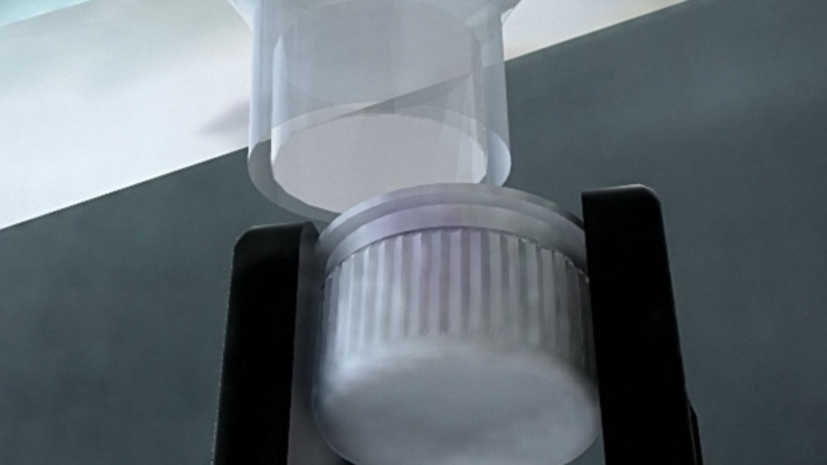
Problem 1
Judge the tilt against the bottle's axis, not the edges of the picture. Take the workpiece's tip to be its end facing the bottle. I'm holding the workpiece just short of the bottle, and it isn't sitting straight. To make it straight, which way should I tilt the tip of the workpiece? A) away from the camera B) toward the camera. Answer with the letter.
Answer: B
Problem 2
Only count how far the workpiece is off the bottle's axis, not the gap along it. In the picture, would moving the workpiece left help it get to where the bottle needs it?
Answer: Yes
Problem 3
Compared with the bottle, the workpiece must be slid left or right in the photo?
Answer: Left
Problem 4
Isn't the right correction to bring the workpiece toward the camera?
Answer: No
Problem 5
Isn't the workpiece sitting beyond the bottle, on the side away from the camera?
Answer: No
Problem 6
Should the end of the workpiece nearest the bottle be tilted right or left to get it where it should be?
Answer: left
